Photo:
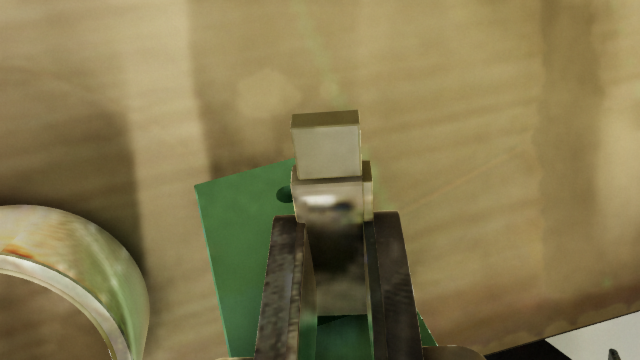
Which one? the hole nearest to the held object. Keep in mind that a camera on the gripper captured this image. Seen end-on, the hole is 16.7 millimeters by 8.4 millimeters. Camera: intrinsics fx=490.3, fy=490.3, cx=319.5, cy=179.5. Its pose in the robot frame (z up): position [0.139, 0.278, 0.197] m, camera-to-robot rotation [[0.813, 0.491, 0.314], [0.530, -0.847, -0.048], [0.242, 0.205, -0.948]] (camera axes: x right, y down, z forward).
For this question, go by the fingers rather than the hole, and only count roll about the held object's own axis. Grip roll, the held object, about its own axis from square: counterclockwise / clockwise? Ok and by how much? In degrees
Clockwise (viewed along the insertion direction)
Clockwise, 1°
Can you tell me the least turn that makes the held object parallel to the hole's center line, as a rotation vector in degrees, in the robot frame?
[0, 0, 0]
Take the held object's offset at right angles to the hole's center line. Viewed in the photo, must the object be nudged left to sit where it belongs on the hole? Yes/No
Yes
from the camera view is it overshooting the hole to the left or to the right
to the right
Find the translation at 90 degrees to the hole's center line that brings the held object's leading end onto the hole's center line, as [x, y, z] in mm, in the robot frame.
[-1.4, -0.8, -0.9]
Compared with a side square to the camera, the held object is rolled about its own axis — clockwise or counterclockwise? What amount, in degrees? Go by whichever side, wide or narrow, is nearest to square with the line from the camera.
Clockwise, 3°
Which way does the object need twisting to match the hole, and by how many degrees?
Counterclockwise, 19°
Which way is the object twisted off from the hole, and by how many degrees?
Clockwise, 19°
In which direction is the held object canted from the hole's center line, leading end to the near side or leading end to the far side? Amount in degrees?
Far side, 1°
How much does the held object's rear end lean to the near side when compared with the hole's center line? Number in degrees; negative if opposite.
1
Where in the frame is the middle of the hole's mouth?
[336, 305]
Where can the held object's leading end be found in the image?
[343, 305]
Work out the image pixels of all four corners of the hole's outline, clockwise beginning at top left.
[300, 302], [361, 282], [374, 307], [310, 329]
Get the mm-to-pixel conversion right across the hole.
4.0
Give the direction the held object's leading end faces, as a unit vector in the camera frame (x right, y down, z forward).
[0.09, 0.75, 0.66]
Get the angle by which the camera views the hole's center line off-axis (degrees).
35°
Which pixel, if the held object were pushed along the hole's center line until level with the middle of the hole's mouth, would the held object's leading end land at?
[343, 306]
